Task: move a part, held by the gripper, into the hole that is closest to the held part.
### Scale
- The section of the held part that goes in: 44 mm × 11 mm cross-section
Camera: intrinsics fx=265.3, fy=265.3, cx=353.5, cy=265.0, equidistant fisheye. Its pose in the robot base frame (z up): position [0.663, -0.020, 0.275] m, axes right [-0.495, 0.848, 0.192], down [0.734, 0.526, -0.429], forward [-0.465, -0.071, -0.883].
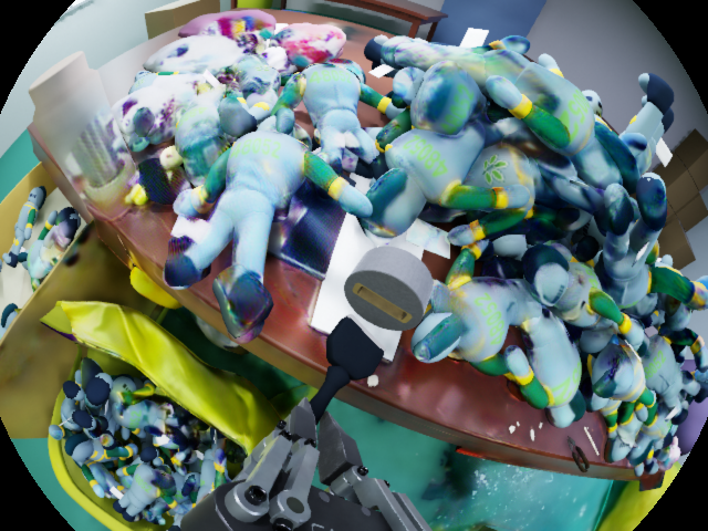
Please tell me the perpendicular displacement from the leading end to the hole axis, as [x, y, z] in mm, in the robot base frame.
[0.0, 0.1, -0.1]
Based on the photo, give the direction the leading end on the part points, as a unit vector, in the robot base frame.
[-0.97, 0.07, -0.22]
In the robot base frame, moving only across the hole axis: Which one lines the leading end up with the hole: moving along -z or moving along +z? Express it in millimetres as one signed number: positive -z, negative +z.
0.1
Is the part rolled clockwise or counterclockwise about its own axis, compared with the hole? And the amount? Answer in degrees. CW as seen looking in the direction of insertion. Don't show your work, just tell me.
clockwise, 21°
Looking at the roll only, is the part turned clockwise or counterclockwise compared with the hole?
clockwise
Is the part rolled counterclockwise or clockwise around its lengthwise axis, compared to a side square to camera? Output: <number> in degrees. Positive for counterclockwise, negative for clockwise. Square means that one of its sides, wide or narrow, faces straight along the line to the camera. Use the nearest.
-25
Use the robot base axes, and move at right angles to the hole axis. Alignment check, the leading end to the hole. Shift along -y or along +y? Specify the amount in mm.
+y, 0.1 mm
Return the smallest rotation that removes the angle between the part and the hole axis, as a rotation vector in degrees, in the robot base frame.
[-1, -1, 4]
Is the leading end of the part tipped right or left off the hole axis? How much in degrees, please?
right, 4°
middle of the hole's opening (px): (381, 303)
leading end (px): (366, 332)
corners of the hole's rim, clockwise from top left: (361, 285), (408, 314), (401, 320), (356, 293)
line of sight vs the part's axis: 60°
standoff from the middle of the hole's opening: 32.1 mm
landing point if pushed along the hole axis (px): (381, 303)
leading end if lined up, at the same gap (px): (366, 332)
